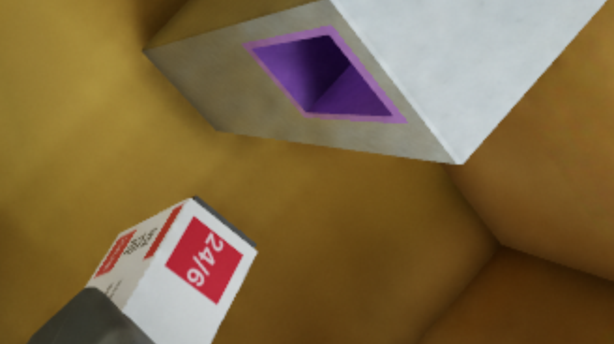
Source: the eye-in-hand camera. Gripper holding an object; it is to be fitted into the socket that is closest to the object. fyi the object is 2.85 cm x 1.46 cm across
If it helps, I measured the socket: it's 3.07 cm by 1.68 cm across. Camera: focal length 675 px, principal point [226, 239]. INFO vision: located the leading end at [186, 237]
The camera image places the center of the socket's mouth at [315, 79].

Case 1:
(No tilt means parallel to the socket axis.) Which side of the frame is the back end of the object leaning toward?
Right
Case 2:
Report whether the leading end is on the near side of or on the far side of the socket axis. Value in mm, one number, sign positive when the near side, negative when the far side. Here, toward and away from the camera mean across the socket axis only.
-6.5
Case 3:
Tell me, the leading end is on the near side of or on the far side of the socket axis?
far side
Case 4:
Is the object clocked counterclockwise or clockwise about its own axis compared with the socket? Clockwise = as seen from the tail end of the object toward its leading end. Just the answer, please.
counterclockwise
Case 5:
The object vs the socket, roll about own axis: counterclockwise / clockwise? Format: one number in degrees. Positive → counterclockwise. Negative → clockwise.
+5
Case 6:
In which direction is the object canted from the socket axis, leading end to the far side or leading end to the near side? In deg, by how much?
far side, 23°
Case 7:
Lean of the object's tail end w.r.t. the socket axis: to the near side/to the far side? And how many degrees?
near side, 23°
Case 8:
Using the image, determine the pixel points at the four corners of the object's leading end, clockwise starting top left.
[122, 229], [193, 191], [261, 246], [180, 273]
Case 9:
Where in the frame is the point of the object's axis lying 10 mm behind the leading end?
[159, 283]
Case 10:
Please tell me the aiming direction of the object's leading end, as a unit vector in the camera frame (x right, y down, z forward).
[0.43, -0.78, 0.45]
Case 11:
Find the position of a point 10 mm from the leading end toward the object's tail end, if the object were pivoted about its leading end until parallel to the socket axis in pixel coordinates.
[147, 279]
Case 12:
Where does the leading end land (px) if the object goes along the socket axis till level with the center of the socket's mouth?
[315, 96]
